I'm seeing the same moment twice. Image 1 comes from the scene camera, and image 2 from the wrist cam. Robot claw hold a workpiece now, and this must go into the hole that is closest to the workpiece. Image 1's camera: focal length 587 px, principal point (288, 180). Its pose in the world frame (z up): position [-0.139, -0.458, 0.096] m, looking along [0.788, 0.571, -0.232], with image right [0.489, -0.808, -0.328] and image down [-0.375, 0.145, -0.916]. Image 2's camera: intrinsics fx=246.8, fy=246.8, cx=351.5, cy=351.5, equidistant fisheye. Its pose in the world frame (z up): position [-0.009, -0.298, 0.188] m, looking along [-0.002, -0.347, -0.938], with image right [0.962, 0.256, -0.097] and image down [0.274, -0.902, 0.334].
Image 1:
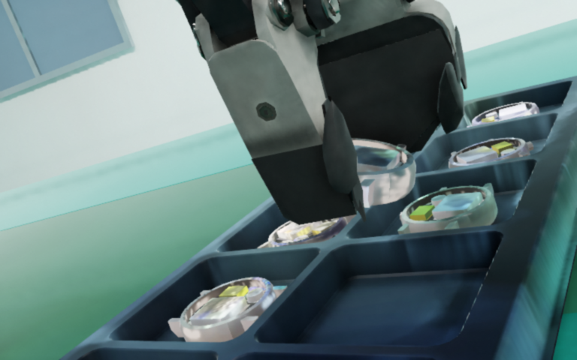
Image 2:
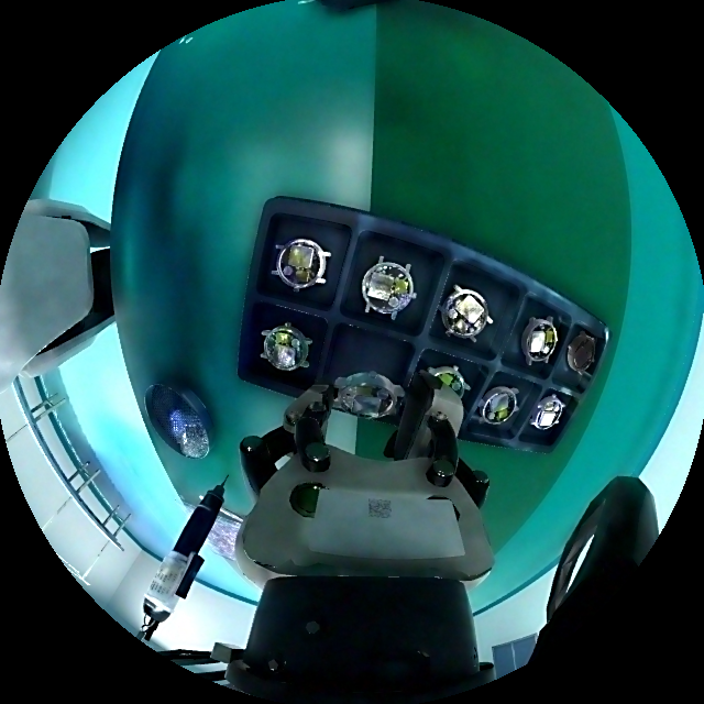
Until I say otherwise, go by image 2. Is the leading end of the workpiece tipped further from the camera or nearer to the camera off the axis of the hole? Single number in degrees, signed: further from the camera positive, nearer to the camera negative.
-21
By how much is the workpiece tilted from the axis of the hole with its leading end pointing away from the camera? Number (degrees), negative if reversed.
-21
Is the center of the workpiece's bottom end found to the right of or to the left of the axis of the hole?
Right
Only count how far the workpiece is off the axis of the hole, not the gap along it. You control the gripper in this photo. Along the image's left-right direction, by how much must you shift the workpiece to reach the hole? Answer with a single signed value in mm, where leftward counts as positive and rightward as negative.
+2.8 mm
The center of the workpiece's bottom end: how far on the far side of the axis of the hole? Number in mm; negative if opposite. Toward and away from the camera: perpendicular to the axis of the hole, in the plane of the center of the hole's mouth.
-0.4
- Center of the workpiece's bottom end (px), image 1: (350, 185)
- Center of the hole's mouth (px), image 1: (381, 283)
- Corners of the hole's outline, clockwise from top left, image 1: (336, 245), (505, 229), (453, 345), (247, 342)
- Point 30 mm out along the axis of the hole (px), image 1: (351, 195)
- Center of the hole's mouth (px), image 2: (365, 370)
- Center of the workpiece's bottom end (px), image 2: (367, 390)
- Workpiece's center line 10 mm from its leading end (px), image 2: (366, 402)
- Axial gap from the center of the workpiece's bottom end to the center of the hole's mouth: 32.1 mm
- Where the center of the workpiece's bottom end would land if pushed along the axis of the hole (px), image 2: (369, 370)
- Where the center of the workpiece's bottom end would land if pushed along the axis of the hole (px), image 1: (381, 279)
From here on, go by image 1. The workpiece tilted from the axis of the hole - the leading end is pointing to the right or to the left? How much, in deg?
Left, 20°
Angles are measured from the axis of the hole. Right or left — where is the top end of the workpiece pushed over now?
It is pushed over to the right.
